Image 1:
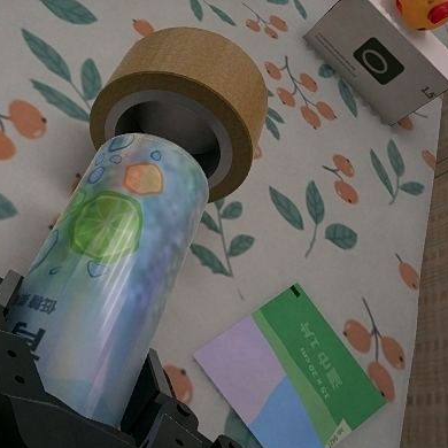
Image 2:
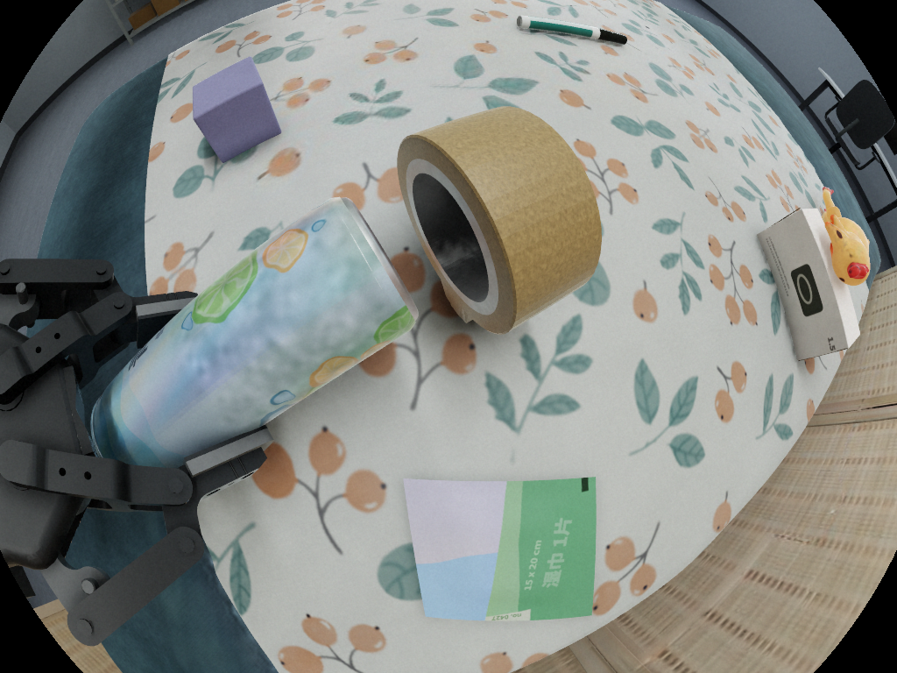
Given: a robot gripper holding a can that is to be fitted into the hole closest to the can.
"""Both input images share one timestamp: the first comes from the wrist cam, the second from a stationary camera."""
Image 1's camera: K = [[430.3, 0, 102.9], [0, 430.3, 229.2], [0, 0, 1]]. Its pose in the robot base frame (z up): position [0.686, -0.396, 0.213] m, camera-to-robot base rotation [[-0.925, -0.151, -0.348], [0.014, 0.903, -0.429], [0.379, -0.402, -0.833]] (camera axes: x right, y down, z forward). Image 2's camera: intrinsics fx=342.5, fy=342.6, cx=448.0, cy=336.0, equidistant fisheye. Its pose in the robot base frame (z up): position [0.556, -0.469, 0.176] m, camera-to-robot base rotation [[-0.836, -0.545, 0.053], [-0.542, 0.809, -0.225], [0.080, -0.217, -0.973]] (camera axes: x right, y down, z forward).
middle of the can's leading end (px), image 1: (154, 171)
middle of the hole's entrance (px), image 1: (165, 147)
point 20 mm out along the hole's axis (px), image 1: (152, 173)
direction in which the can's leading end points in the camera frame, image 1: [0.41, -0.80, 0.44]
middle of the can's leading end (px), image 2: (384, 255)
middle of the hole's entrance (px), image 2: (447, 239)
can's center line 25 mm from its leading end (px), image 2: (325, 292)
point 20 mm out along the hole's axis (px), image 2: (402, 261)
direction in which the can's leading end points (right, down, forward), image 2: [0.84, -0.53, 0.08]
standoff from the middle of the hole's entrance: 26.3 mm
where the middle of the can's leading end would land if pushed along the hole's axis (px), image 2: (446, 224)
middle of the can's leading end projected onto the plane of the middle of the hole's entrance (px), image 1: (171, 136)
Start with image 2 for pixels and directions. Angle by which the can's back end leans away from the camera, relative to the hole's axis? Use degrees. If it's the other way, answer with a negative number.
5
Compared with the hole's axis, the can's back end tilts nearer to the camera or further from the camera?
further
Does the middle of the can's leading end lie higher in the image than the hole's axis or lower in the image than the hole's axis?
higher
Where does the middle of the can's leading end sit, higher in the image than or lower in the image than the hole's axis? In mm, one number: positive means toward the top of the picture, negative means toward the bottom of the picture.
5.2
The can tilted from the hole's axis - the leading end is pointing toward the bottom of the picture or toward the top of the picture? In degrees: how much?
4° up
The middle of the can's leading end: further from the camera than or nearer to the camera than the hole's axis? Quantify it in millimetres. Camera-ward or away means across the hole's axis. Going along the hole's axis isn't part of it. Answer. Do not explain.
7.5 mm nearer
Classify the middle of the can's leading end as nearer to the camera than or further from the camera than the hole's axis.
nearer
